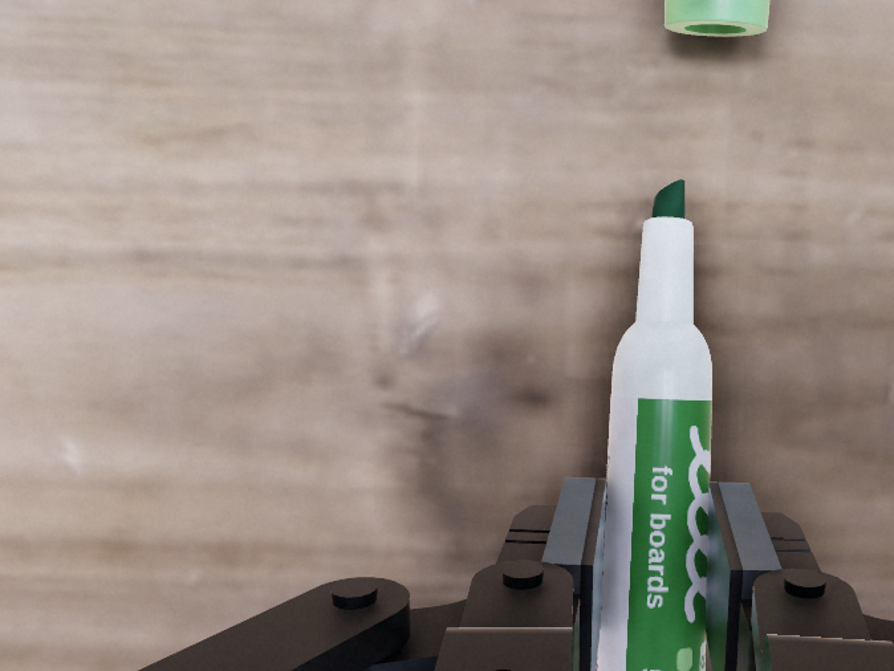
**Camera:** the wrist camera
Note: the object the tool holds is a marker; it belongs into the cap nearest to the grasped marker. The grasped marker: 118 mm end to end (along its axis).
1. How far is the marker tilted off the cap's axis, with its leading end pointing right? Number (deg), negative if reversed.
-1

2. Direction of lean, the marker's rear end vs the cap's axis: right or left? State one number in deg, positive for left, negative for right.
-1

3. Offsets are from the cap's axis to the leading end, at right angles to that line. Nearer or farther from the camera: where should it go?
nearer

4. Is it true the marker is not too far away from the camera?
No

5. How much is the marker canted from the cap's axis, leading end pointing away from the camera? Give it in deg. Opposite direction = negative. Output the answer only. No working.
+12

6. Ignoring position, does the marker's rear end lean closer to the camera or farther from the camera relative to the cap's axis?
closer

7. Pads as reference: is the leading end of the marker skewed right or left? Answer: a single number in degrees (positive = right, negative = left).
0
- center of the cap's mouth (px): [715, 29]
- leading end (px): [675, 179]
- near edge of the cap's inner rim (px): [716, 24]
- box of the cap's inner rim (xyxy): [684, 24, 746, 33]
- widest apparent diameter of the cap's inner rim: 62 px
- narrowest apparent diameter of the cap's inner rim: 10 px
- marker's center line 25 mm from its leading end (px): [669, 335]
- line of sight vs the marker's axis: 78°
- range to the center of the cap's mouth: 15.8 cm
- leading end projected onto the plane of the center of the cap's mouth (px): [682, 30]
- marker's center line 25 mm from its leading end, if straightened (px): [668, 333]
